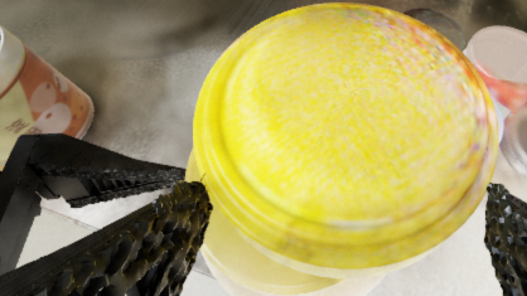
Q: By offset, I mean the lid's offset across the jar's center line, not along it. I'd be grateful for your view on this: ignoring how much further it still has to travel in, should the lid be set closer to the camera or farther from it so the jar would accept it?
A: closer
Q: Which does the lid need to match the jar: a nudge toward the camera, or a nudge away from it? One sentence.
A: It needs a nudge toward the camera.
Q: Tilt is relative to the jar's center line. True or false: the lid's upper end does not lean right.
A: false
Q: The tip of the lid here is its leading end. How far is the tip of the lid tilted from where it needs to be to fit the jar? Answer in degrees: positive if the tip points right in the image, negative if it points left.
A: -2.7°
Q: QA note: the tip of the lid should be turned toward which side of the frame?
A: Right
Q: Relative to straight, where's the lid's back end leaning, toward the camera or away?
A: It's leaning away from the camera.
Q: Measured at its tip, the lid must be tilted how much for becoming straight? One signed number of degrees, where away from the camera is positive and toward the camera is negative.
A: +4.0°
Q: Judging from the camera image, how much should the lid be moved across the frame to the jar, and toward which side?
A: 26 mm toward the left
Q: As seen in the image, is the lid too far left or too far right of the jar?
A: Too far right
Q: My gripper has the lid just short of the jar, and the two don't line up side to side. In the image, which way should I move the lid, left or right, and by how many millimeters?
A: Left, 26 mm
